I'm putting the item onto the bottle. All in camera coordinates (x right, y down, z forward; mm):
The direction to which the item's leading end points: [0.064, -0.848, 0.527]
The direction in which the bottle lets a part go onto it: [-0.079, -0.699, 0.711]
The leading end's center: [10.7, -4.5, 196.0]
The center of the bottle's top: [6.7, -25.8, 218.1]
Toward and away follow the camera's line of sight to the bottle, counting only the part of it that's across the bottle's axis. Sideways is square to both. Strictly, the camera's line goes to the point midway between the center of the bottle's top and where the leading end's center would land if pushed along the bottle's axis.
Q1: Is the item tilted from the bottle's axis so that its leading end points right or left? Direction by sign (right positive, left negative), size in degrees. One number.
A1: +10

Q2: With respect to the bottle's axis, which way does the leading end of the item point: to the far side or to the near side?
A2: Near side

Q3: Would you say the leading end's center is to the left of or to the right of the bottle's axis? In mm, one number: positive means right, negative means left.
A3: +1.6
